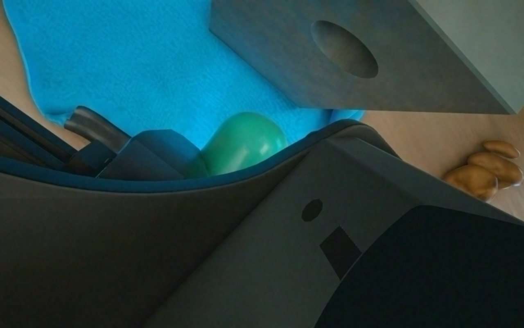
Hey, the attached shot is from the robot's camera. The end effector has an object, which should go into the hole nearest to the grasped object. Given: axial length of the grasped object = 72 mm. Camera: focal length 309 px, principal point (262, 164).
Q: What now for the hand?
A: Swing the object's back end 8° right and 4° closer to the camera, pivoting on its leading end. Move the object 2.4 mm right. Then guide it straight in.

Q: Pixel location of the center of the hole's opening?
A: (343, 51)

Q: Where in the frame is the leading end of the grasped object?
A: (276, 124)

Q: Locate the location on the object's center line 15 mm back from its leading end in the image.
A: (240, 160)

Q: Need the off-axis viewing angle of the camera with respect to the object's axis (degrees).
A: 89°

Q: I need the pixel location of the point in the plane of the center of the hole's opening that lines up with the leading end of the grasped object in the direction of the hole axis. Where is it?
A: (336, 46)
